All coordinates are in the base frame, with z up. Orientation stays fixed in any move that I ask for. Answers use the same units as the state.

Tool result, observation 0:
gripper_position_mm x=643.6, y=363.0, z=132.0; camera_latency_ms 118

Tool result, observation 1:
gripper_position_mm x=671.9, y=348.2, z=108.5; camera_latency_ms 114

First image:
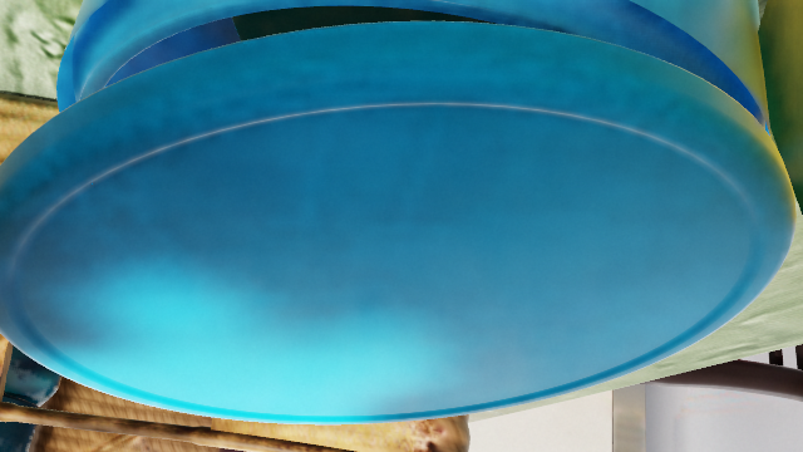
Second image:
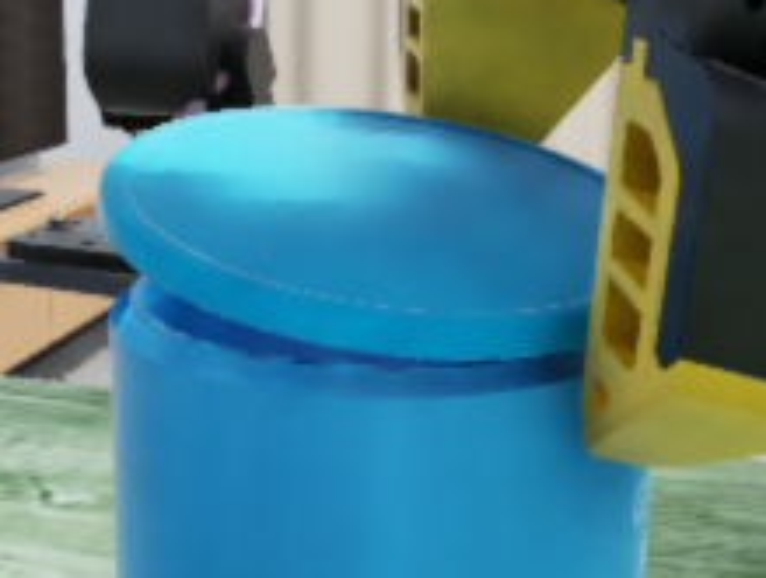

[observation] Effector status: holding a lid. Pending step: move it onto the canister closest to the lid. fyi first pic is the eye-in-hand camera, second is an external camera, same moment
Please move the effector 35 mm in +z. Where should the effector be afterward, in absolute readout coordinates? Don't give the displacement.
x=671.9, y=348.2, z=143.5

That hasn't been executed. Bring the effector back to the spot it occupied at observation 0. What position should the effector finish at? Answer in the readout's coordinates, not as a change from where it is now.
x=643.6, y=363.0, z=132.0

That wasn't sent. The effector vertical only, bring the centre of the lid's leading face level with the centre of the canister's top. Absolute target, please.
x=671.9, y=348.2, z=96.9
